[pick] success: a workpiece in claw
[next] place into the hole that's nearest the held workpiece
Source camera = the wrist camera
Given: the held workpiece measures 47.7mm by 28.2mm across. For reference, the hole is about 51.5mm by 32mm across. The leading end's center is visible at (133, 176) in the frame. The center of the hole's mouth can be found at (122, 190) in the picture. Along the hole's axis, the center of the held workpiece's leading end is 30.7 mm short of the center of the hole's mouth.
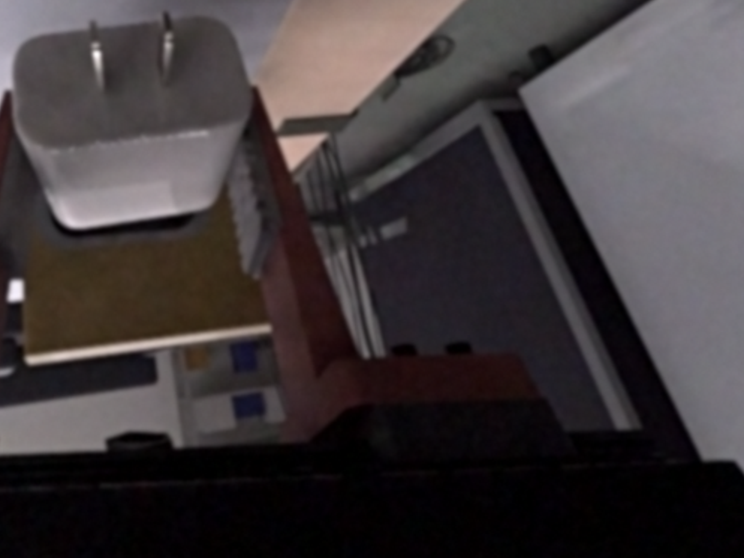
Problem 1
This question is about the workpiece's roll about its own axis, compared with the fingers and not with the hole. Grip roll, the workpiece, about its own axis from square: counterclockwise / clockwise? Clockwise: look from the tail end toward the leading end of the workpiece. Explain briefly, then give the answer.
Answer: Across its leading end, its midline runs from (53, 188) to (211, 165)
Square in the fingers, that would run from (53, 178) to (213, 175)
So it's rolled about 8° counterclockwise
So: counterclockwise

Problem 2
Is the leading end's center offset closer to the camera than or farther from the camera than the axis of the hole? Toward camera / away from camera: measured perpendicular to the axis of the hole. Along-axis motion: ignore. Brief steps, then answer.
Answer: Leading end at (133, 176), hole at (122, 190)
Gap along the axis ≈ 30.7 mm
Pushed straight in, it lands at (120, 212)
Its miss has a component of 21.4 px closer to the camera
Scale that way ≈ 2.63 px/mm
Offset = 21.4 / 2.63 = 8.1 mm
So: closer

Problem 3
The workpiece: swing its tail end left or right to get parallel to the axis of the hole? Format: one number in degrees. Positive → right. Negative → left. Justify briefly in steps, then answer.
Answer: Leading end at (133, 176)
50 mm back along its center line: (130, 71)
If it were straight, that would be at (172, 75)
The difference has a component of 40.2 px left
At about 5.04 px/mm, that's 40.2 / 5.04 = 8.0 mm
Its tail end leans asin(8.0 / 50) = 9° that way, so its leading end points right
So: 9

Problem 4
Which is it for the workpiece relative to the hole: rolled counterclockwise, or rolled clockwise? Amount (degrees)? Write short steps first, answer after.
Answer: Across its leading end, its midline runs from (53, 188) to (211, 165)
Matched to the hole, that would run from (53, 186) to (212, 167)
So it's rolled about 1° counterclockwise
So: counterclockwise, 1°

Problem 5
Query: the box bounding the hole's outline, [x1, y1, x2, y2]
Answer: [47, 148, 194, 237]

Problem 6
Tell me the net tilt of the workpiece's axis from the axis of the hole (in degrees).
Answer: 10°
